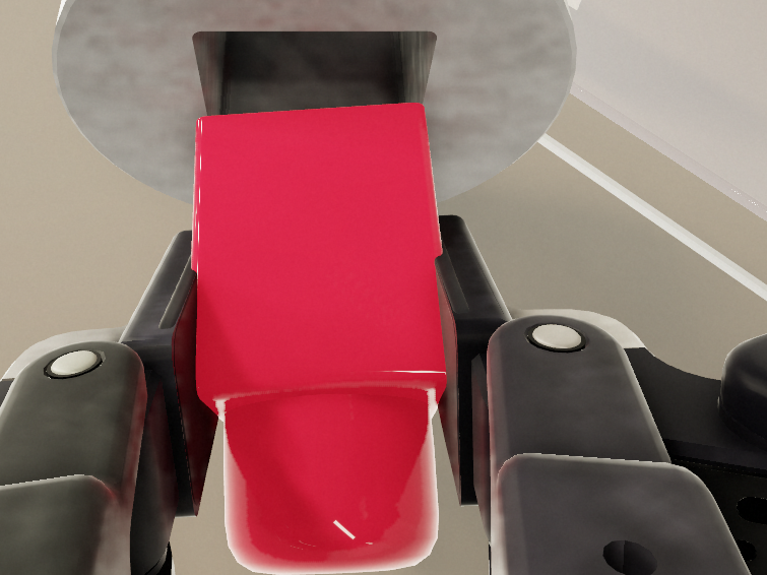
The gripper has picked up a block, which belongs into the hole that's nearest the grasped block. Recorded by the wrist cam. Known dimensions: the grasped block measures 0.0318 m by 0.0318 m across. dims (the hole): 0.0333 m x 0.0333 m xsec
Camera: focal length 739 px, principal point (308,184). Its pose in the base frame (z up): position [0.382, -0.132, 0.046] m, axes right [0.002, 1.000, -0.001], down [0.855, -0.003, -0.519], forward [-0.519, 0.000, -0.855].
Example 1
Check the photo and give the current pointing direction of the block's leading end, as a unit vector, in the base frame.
[-1.00, -0.03, 0.09]
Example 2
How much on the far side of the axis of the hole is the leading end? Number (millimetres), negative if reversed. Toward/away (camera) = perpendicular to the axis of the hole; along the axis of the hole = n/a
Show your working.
Leading end at (315,162), hole at (313,106)
Gap along the axis ≈ 6.1 mm
Pushed straight in, it lands at (315,130)
Its miss has a component of 23.4 px to the far side
Scale that way ≈ 3.78 px/mm
Offset = 23.4 / 3.78 = 6.2 mm
So: 6.2
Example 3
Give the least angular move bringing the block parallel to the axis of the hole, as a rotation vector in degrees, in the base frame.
[0, -5, -2]
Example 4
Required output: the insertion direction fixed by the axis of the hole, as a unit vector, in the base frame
[-1.00, 0.00, 0.00]
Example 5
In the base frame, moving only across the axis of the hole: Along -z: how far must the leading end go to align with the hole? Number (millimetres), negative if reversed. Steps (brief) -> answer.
Move right ≈ -0.2 mm, along [0.00, 1.00, 0.01]
Move to the far side ≈ -6.2 mm, along [0.00, 0.01, -1.00]
z: -0.2 × 0.01 + -6.2 × -1.0 = 6.2 mm
So: -6.2
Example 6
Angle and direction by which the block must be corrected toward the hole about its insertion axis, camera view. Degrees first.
4° clockwise
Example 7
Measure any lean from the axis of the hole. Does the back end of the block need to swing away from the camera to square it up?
No
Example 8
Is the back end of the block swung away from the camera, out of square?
Yes
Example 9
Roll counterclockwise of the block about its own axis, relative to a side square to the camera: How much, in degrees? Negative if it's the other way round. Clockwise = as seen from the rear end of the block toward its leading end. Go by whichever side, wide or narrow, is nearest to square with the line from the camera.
2
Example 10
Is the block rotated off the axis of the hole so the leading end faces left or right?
left
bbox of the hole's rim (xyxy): [190, 31, 438, 165]
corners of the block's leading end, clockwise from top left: (194,115), (425,100), (411,198), (230,209)
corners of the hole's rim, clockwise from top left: (190,31), (438,31), (409,165), (216,165)
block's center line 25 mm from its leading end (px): (322,317)
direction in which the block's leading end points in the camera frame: [-0.04, -0.90, 0.44]
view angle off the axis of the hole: 53°
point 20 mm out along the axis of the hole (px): (314,221)
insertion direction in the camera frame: [0.00, -0.85, 0.52]
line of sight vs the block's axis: 62°
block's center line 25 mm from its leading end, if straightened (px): (316,312)
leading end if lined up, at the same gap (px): (314,139)
